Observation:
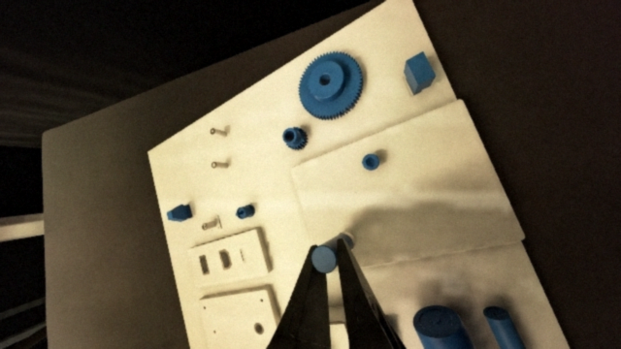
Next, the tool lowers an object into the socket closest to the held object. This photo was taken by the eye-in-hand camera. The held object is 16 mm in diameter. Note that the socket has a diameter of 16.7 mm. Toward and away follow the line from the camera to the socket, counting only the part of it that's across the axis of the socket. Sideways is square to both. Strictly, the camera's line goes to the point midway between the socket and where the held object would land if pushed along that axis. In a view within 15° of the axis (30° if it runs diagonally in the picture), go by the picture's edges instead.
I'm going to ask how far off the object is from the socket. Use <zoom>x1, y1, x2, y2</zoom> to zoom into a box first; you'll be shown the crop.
<zoom>280, 200, 380, 300</zoom>
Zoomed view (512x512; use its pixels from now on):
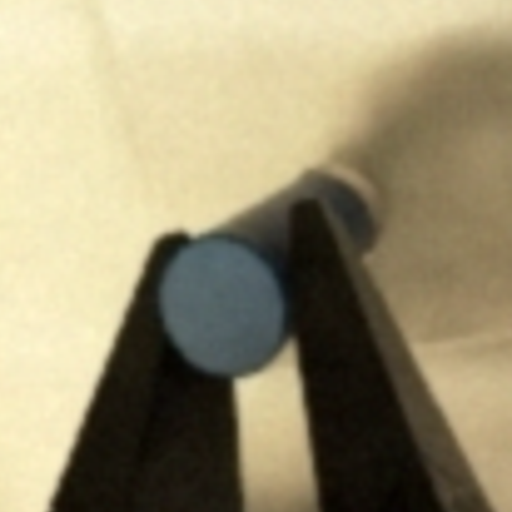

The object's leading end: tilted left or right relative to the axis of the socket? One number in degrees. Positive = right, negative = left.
6

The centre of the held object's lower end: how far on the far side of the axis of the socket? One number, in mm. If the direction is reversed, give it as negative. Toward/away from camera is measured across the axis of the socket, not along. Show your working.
Leading end at (323, 223), socket at (334, 213)
Gap along the axis ≈ 10.3 mm
Pushed straight in, it lands at (335, 203)
Its miss has a component of 8.8 px toward the camera
Scale that way ≈ 5.46 px/mm
Offset = 8.8 / 5.46 = 1.6 mm
Answer: -1.6

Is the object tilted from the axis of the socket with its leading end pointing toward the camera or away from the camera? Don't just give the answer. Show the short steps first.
Leading end at (323, 223)
30 mm back along its center line: (269, 267)
If it were straight, that would be at (281, 300)
The difference has a component of 19.3 px toward the camera
At about 6.92 px/mm, that's 19.3 / 6.92 = 2.8 mm
Its back end leans asin(2.8 / 30) = 5° that way, so its leading end points away from the camera
Answer: Away

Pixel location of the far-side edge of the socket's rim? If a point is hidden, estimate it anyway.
(312, 253)

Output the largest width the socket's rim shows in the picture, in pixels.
102 px

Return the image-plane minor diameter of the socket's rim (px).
90 px

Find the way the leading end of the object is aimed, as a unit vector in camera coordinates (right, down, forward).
[0.41, 0.14, 0.90]

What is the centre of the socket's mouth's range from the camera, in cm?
17.9 cm

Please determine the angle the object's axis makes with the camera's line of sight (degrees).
18°
